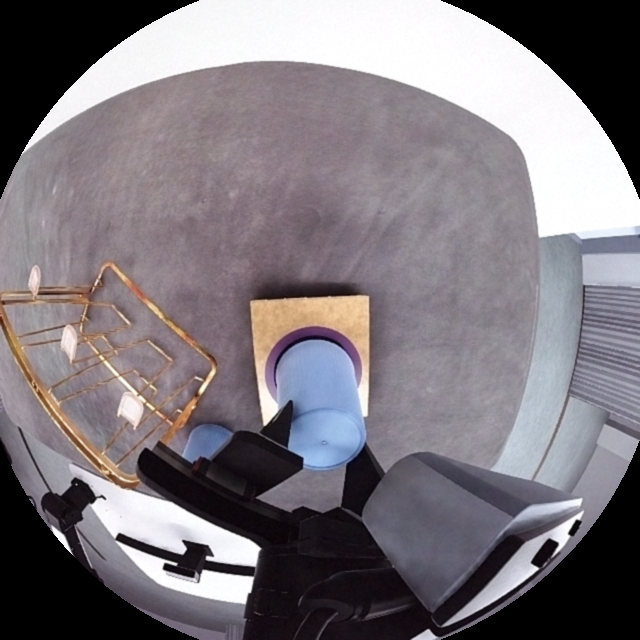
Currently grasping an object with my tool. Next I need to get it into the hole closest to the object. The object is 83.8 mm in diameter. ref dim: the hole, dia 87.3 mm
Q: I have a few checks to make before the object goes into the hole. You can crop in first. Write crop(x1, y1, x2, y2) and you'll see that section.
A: crop(210, 270, 410, 470)
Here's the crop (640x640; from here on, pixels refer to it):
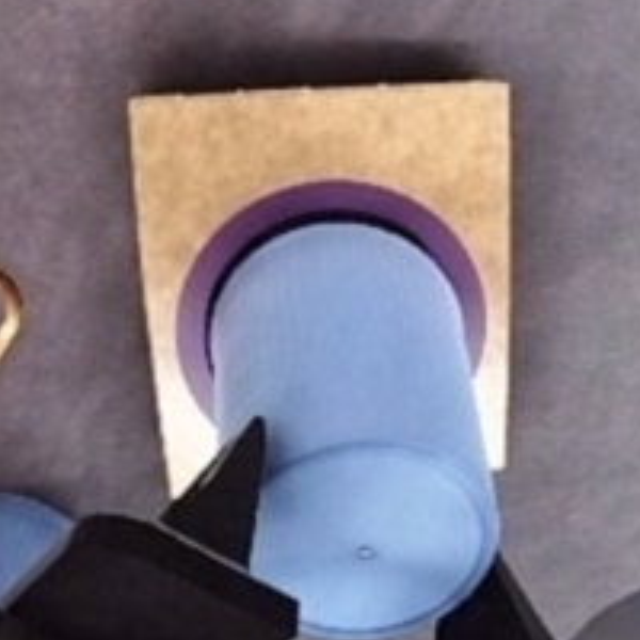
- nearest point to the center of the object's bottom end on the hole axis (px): (335, 340)

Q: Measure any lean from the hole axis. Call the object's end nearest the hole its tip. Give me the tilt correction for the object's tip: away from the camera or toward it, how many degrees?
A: Away from the camera, 3°

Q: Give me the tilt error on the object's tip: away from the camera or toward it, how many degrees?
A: Toward the camera, 3°

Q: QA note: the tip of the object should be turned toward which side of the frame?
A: Left
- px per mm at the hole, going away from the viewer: 2.8
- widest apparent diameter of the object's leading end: 251 px
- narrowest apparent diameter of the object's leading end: 225 px
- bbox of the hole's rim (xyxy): [204, 209, 460, 449]
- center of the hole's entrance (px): (334, 336)
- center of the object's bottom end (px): (337, 343)
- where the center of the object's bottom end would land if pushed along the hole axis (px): (336, 339)
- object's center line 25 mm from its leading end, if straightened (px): (346, 372)
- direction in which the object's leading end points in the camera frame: [-0.07, -0.19, 0.98]

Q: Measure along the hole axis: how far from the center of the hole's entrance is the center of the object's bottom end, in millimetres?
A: Can't tell exactly from this far: about 0 to 19 mm. A closer look would help.
